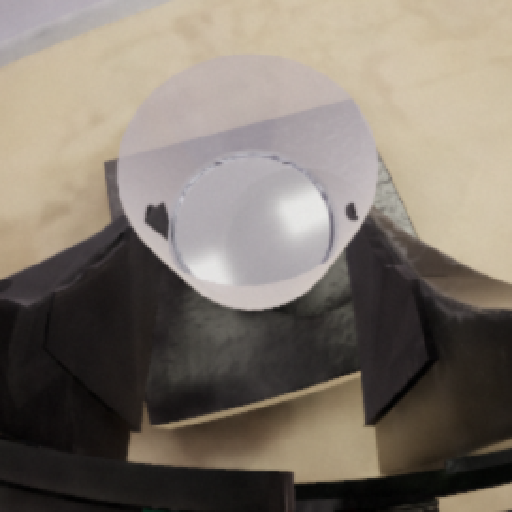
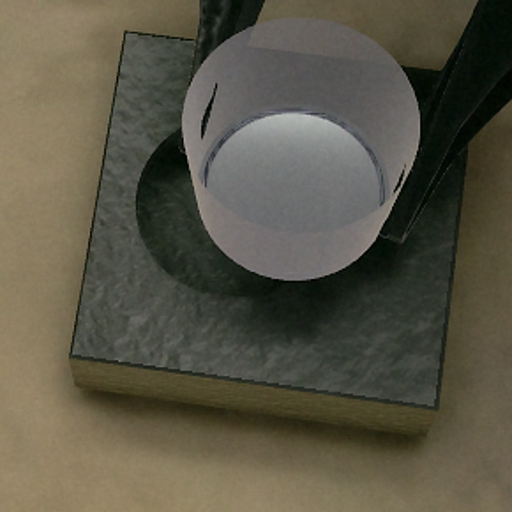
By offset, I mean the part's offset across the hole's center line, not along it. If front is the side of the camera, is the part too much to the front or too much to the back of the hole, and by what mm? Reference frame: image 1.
Too much to the front, 3.7 mm.
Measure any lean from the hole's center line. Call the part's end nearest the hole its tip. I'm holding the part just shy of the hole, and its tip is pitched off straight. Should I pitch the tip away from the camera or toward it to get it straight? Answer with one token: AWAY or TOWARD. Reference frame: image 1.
TOWARD
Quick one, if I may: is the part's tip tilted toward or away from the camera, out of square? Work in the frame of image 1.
Away
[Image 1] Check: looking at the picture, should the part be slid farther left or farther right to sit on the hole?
Farther right
